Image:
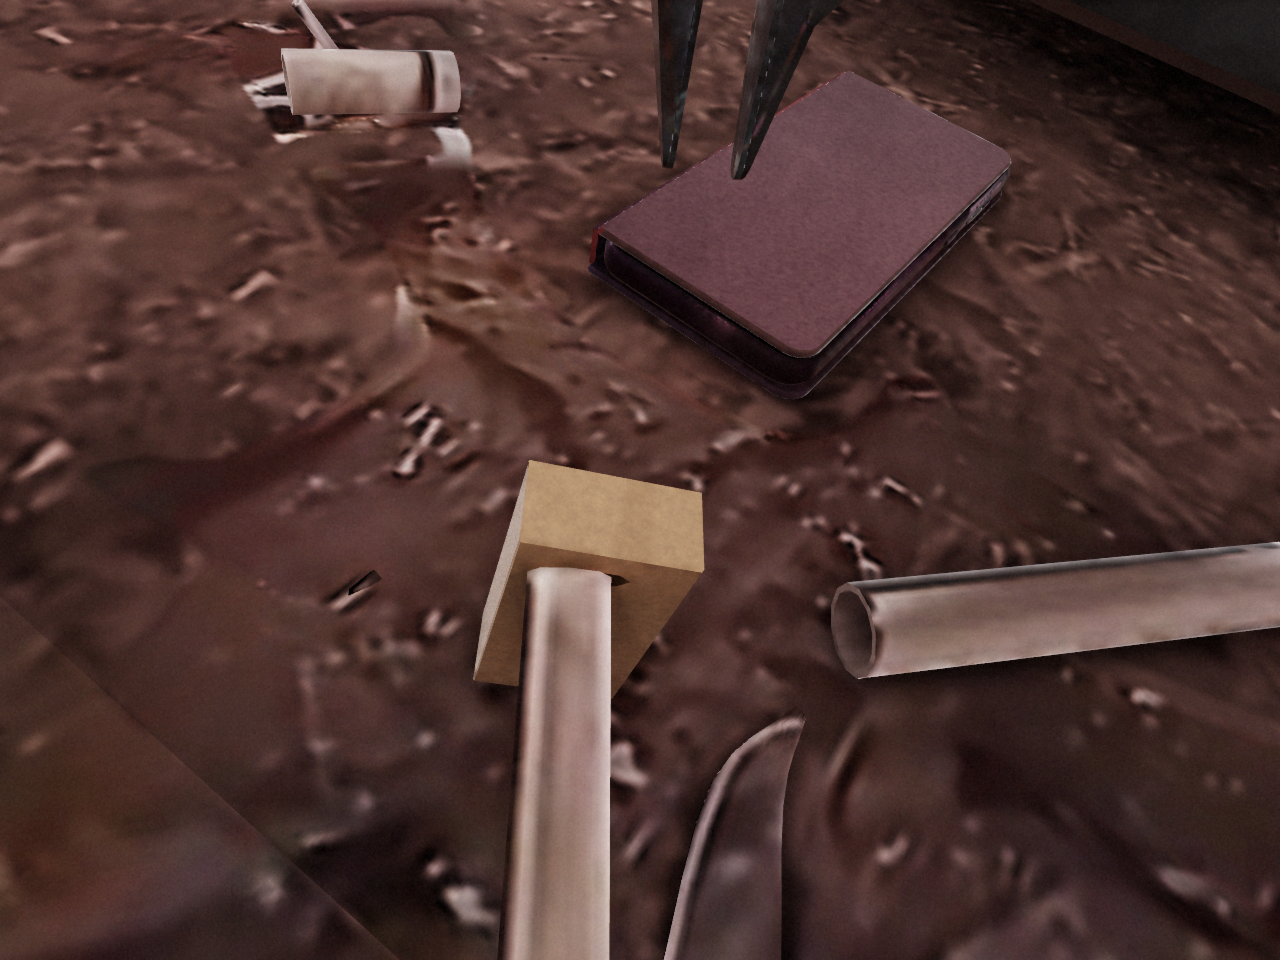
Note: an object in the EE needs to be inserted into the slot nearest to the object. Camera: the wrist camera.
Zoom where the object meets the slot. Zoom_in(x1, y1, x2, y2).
zoom_in(380, 540, 710, 870)
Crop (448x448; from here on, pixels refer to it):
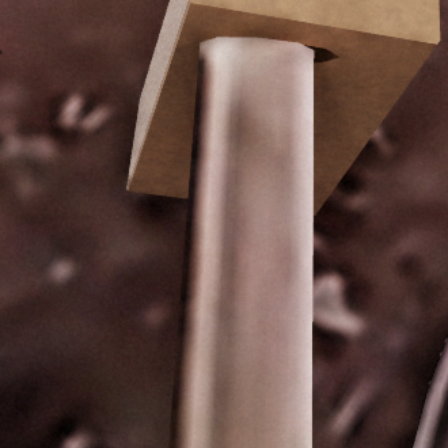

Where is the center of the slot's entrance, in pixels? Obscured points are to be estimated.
[280, 52]

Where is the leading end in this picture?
[257, 46]

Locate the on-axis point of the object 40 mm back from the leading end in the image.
[243, 389]

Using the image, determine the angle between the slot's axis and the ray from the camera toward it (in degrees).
60 degrees

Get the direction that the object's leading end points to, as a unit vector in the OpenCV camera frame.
[-0.02, -0.79, 0.61]

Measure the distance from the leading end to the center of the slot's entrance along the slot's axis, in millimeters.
1 mm

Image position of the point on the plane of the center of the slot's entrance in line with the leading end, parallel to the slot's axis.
[257, 41]

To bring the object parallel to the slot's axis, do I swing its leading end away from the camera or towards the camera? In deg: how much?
towards, 1 degree

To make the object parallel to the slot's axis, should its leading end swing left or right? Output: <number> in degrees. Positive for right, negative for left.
2

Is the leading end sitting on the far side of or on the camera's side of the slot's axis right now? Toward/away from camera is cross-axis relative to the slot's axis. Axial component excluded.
camera's side
